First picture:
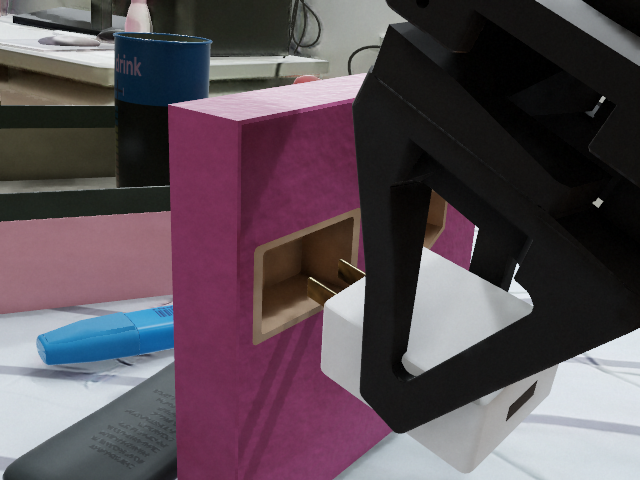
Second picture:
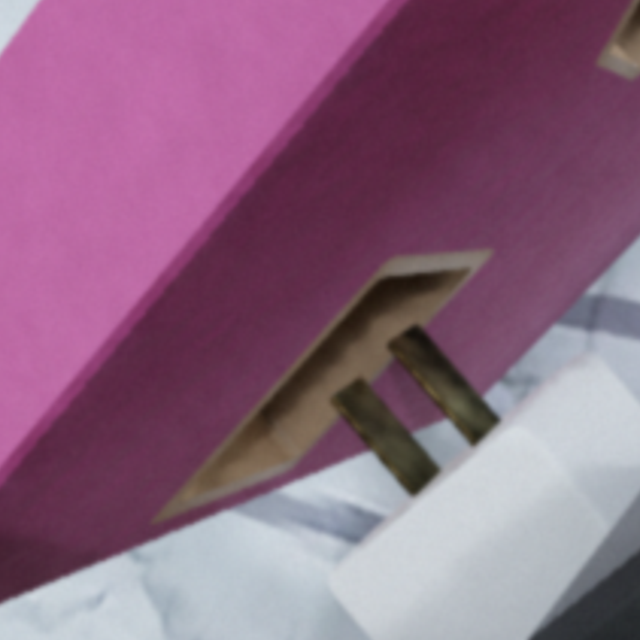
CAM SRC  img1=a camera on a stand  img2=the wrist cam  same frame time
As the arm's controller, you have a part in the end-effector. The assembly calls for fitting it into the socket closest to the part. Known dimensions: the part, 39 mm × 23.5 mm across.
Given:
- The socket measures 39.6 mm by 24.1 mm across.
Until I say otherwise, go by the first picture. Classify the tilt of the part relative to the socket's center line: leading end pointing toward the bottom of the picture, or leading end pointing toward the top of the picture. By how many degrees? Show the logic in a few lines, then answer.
Leading end at (324, 276)
50 mm back along its center line: (469, 367)
If it were straight, that would be at (483, 334)
The difference has a component of 35.7 px toward the bottom of the picture
At about 4.04 px/mm, that's 35.7 / 4.04 = 8.8 mm
Its tail end leans asin(8.8 / 50) = 10° that way, so its leading end points toward the top of the picture
Answer: 10° up
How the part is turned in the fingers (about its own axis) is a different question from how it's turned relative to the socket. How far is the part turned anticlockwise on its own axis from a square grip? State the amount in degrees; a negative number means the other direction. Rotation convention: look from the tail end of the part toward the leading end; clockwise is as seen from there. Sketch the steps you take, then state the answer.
Across its leading end, its midline runs from (306, 287) to (340, 266)
Square in the fingers, that would run from (307, 281) to (339, 272)
So it's rolled about 16° anticlockwise
Answer: 16
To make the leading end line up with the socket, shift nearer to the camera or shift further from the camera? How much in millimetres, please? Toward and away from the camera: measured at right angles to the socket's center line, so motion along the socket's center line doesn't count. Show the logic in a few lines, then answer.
The first picture: leading end at (324, 276), socket at (310, 272)
The second picture: leading end at (372, 360), socket at (332, 379)
Let g be the gap along the axis, d the offset away from the first picture's camera, and s the offset downward in the first picture
s ≈ -0.3 mm
In the first picture it looks 4.2 mm out along the axis: 0.83 g + 0.56 d = 4.2
In the second picture it looks 5.2 mm across the axis (right is positive): 1.0 d + 0.03 s = 5.2
Solving: g = 1.5 mm, d = 5.2 mm
Answer: 5.2 mm nearer
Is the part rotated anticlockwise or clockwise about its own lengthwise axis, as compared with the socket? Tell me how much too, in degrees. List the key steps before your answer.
Across its leading end, its midline runs from (306, 287) to (340, 266)
Matched to the socket, that would run from (307, 283) to (340, 270)
So it's rolled about 11° anticlockwise
Answer: 11° anticlockwise
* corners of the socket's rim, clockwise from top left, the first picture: (263, 251), (354, 215), (349, 290), (261, 335)
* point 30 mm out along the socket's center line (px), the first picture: (400, 305)
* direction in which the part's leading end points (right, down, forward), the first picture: [-0.72, -0.42, 0.56]
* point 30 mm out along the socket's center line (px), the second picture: (484, 562)
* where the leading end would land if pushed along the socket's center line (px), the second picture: (365, 352)
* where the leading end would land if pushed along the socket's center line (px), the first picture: (320, 275)
